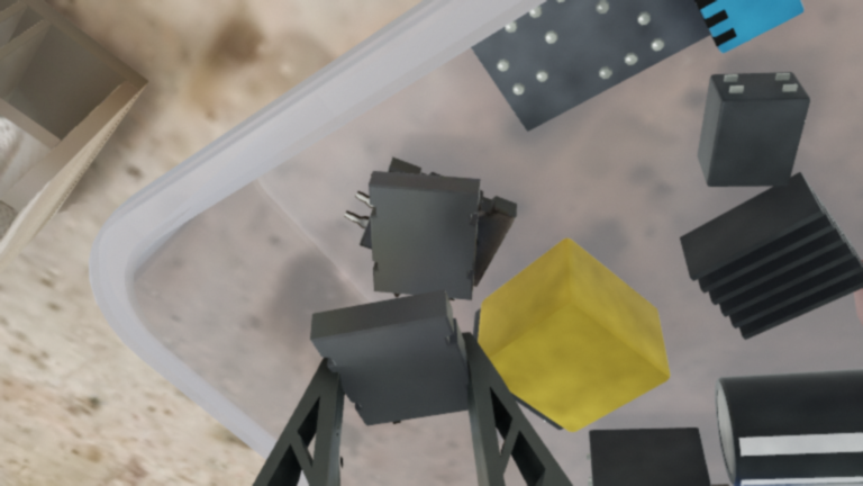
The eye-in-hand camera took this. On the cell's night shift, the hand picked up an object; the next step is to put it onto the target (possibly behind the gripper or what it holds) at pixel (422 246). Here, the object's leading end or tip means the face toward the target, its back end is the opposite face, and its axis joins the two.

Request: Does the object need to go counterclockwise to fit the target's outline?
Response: No
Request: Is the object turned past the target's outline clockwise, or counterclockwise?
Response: counterclockwise
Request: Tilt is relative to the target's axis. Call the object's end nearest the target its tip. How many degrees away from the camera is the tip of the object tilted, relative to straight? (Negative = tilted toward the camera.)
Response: -8°
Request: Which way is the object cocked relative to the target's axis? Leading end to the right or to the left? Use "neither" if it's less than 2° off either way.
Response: Left
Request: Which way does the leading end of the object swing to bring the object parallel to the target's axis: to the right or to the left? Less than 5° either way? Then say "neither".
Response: Right
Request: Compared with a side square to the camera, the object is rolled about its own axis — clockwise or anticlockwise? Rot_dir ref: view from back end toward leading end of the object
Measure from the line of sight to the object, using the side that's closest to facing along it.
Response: Anticlockwise
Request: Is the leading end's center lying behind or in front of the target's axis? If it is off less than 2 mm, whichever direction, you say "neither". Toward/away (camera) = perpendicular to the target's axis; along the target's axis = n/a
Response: neither
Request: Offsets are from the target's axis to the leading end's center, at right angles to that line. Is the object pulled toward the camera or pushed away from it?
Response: pulled
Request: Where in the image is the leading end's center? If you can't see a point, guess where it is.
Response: (402, 349)
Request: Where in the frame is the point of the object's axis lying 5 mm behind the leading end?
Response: (402, 377)
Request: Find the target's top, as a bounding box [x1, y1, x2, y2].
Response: [367, 184, 479, 301]
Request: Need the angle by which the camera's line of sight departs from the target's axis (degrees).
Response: 39°
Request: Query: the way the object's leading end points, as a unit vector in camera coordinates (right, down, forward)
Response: [-0.04, -0.73, 0.68]
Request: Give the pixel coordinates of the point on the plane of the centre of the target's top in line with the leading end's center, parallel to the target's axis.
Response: (424, 239)
